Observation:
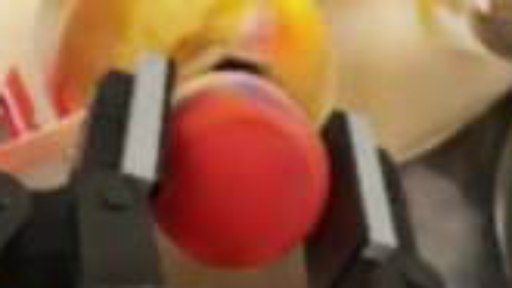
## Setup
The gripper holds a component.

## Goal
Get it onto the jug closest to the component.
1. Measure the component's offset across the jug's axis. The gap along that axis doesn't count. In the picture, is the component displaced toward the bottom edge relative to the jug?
Yes
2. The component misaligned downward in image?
Yes
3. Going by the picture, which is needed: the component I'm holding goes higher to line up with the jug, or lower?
higher
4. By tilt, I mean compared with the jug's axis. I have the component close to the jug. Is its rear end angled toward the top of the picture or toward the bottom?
Bottom
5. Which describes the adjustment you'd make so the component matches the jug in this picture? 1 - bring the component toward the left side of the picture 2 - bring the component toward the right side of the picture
2
